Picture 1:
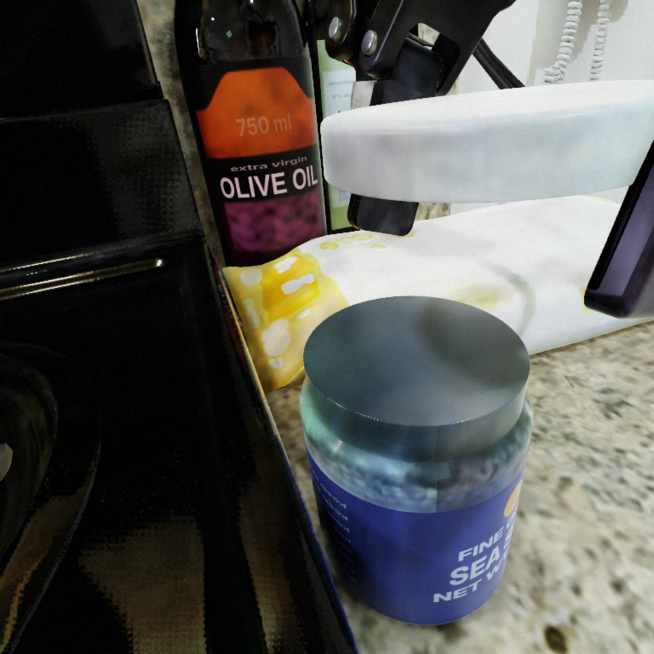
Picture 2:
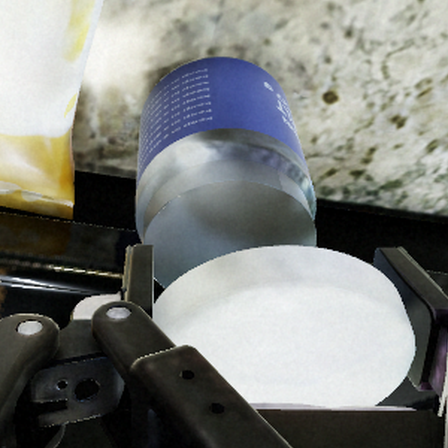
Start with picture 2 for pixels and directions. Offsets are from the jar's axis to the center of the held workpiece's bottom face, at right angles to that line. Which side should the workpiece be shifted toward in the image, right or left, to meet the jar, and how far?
Left, 8.3 mm
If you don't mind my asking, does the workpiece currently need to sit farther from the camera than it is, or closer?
farther
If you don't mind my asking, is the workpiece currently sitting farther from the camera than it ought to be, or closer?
closer
